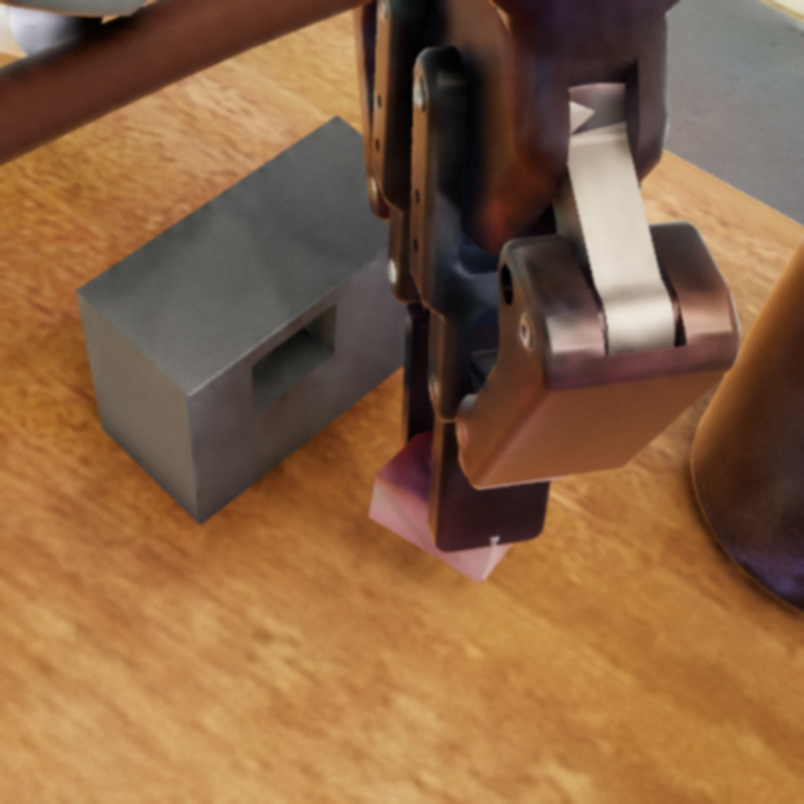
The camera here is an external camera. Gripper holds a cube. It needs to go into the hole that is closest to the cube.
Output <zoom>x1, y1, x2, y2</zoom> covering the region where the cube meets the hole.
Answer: <zoom>150, 230, 510, 590</zoom>
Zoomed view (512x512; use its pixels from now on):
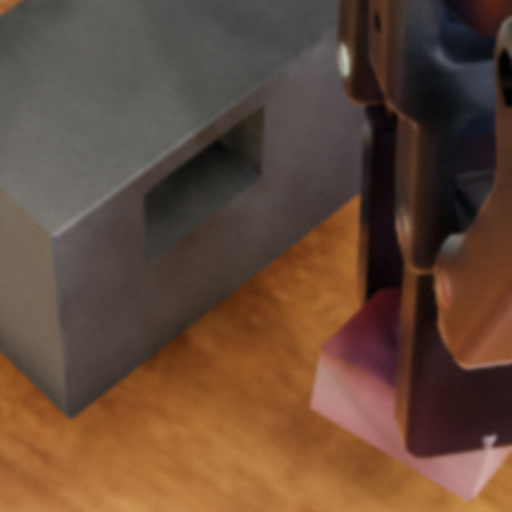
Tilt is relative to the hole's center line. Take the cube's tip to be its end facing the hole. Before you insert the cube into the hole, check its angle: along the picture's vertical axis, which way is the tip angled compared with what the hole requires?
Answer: Down
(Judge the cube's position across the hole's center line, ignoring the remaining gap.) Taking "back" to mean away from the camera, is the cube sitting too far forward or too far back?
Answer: too far forward
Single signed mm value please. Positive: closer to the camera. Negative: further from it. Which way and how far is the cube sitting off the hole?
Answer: 2.4
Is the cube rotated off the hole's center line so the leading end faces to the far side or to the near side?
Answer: Near side
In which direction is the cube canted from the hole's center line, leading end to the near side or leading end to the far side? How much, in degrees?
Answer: Near side, 4 degrees
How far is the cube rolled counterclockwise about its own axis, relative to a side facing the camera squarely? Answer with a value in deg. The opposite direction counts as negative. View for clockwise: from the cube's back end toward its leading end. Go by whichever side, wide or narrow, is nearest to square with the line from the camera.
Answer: -28
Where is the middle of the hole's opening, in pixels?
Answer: [204, 184]
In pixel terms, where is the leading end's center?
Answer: [367, 326]
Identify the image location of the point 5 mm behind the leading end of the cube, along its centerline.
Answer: [393, 347]
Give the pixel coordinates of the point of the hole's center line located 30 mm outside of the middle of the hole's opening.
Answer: [344, 310]
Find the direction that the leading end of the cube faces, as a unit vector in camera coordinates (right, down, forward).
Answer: [-0.77, -0.58, 0.28]
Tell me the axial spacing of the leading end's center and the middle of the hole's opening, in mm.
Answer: 35.1 mm
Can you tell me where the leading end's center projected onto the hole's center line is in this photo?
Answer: [369, 332]
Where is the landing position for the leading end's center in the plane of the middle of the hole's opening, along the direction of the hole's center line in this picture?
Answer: [201, 178]
